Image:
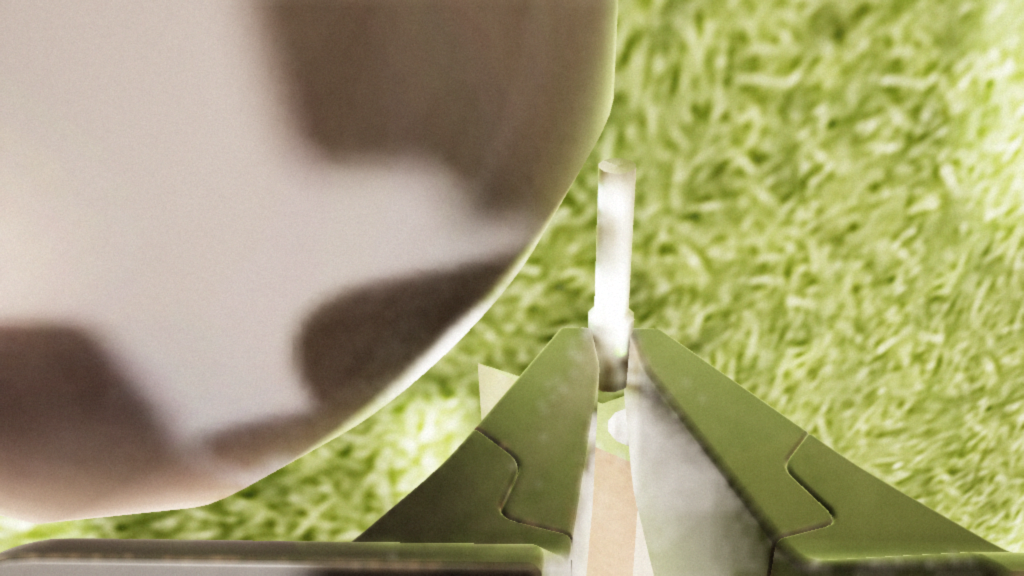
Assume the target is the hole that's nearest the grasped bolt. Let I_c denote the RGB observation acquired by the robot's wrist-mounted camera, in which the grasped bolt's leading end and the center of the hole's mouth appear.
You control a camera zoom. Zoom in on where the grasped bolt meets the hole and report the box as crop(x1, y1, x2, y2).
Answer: crop(460, 186, 850, 576)
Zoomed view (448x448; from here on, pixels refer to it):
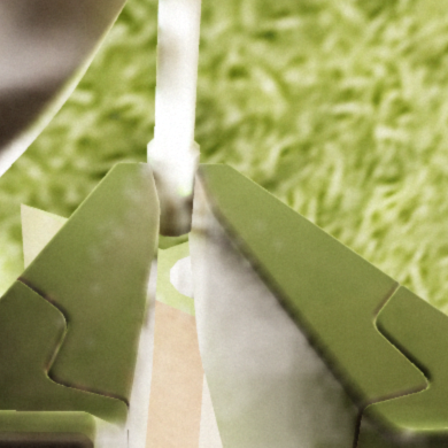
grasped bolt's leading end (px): (170, 220)
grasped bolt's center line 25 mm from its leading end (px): (178, 30)
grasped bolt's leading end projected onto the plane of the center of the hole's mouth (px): (167, 293)
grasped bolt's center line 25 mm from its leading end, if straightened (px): (178, 30)
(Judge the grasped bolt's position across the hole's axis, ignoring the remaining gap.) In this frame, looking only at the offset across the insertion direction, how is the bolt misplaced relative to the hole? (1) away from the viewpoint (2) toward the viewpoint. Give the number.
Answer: 2
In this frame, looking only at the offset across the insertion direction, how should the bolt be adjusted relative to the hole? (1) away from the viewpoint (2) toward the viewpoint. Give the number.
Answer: 1
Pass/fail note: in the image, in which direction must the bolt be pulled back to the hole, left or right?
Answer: Right
